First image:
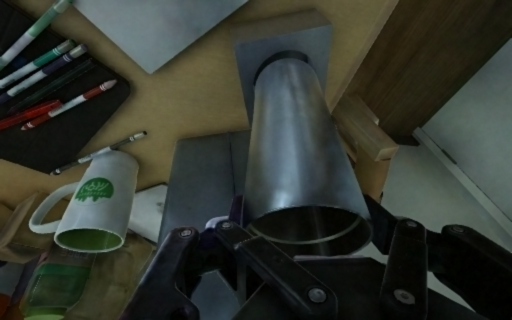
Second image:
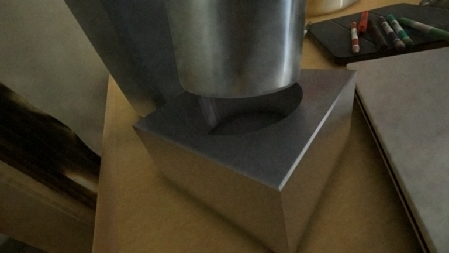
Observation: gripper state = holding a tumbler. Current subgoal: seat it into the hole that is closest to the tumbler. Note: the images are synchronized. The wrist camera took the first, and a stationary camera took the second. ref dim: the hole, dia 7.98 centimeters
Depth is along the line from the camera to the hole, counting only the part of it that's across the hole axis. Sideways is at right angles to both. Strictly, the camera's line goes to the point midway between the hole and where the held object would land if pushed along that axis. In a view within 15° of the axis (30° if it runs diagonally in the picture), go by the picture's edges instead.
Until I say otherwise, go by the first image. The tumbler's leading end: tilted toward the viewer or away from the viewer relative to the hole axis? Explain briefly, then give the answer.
Leading end at (286, 89)
50 mm back along its center line: (289, 112)
If it were straight, that would be at (297, 114)
The difference has a component of 4.5 px toward the viewer
At about 0.72 px/mm, that's 4.5 / 0.72 = 6.2 mm
Its back end leans asin(6.2 / 50) = 7° that way, so its leading end points away from the viewer
=> away
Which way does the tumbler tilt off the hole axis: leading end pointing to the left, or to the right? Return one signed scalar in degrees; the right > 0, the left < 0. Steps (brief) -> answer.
Leading end at (286, 89)
50 mm back along its center line: (289, 112)
If it were straight, that would be at (297, 114)
The difference has a component of 6.9 px to the left
At about 0.97 px/mm, that's 6.9 / 0.97 = 7.1 mm
Its back end leans asin(7.1 / 50) = 8° that way, so its leading end points to the right
=> 8
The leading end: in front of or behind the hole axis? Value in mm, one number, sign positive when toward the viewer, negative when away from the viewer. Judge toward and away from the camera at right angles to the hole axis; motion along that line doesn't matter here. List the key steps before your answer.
The first image: leading end at (286, 89), hole at (284, 83)
The second image: leading end at (238, 78), hole at (240, 98)
Let g be the gap along the axis, d the offset away from the first image's camera, and s the offset to the right in the first image
s ≈ -1.5 mm
In the first image it looks 7.0 mm out along the axis: 0.55 g + 0.84 d = 7.0
In the second image it looks 13.3 mm out along the axis: 0.89 g + 0.17 d - 0.41 s = 13.3
Solving: g = 14.5 mm, d = -1.1 mm
=> 1.1
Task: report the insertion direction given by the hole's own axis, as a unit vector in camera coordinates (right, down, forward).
[-0.15, -0.74, 0.66]
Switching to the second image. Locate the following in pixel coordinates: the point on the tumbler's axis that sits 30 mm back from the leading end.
(236, 27)
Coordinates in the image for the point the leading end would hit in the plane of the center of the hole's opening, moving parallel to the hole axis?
(242, 97)
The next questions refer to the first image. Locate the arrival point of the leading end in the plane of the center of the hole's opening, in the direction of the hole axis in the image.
(283, 82)
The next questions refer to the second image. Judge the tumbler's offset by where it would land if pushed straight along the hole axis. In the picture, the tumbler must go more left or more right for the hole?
More left
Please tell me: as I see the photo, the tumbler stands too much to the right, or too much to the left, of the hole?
Too much to the right
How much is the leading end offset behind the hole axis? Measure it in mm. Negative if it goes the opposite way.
1.0
